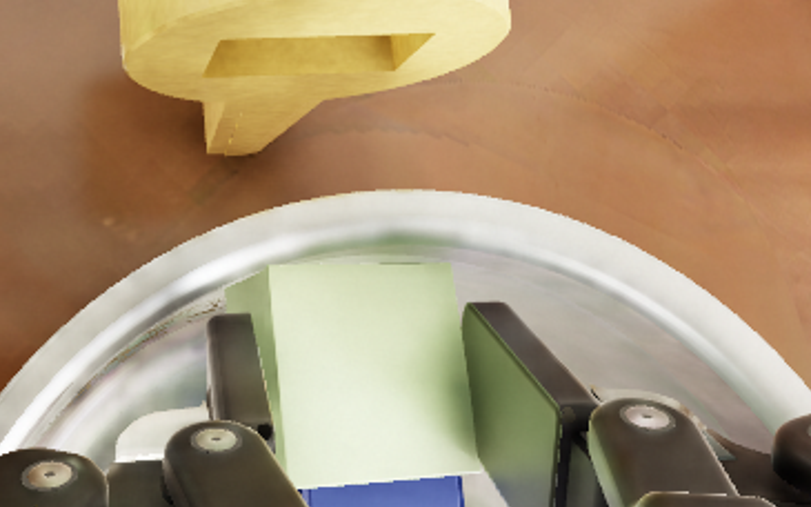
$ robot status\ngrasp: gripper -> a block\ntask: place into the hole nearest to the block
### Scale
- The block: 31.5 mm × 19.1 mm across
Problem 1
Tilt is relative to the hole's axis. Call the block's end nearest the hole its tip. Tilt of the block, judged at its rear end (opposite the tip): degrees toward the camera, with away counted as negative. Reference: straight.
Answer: 4°
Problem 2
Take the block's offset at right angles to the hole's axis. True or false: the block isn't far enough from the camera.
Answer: False
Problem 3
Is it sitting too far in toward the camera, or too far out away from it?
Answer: Too far out away from it
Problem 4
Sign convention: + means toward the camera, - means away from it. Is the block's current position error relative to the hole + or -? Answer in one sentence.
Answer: The error is -.
